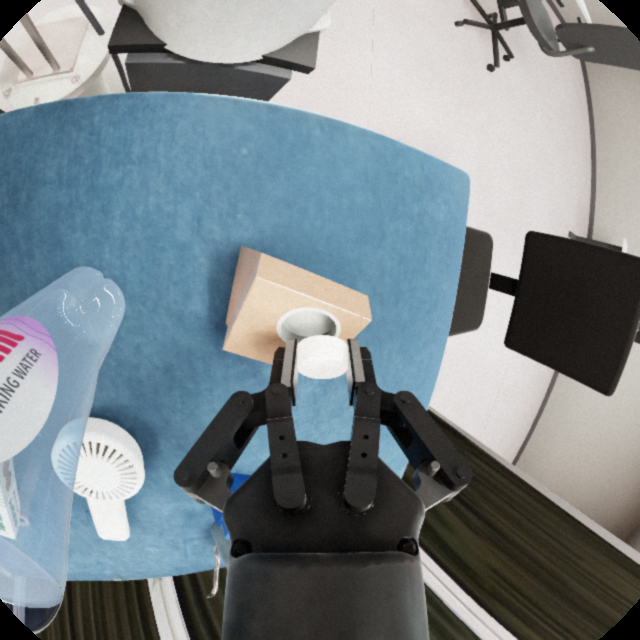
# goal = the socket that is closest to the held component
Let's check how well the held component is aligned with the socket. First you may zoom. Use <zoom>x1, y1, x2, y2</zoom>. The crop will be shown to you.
<zoom>260, 270, 410, 420</zoom>
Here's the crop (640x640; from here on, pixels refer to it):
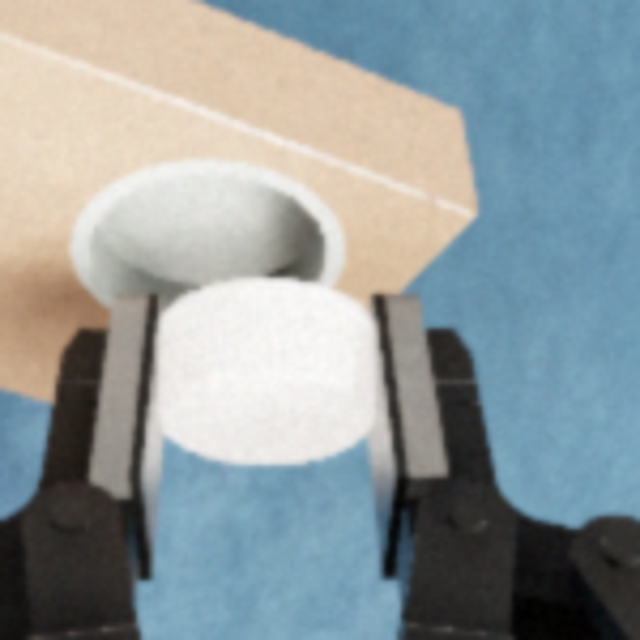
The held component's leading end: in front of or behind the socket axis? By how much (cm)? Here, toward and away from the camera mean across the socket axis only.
In front, 0.10 cm
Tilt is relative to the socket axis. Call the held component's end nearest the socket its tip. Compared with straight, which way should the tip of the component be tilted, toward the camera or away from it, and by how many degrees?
Away from the camera, 7°
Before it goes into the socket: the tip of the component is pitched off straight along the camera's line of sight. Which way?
Toward the lens
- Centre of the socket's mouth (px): (207, 255)
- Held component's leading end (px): (266, 334)
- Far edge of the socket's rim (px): (209, 326)
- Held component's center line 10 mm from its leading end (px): (265, 394)
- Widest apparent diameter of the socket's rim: 236 px
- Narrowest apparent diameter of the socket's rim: 152 px
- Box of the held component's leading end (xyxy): [158, 277, 373, 382]
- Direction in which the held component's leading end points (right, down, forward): [0.01, -0.82, 0.57]
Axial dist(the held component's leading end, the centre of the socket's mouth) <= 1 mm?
No
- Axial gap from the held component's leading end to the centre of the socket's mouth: 1.58 cm
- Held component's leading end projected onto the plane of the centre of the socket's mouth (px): (264, 252)
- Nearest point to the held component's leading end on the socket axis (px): (206, 338)
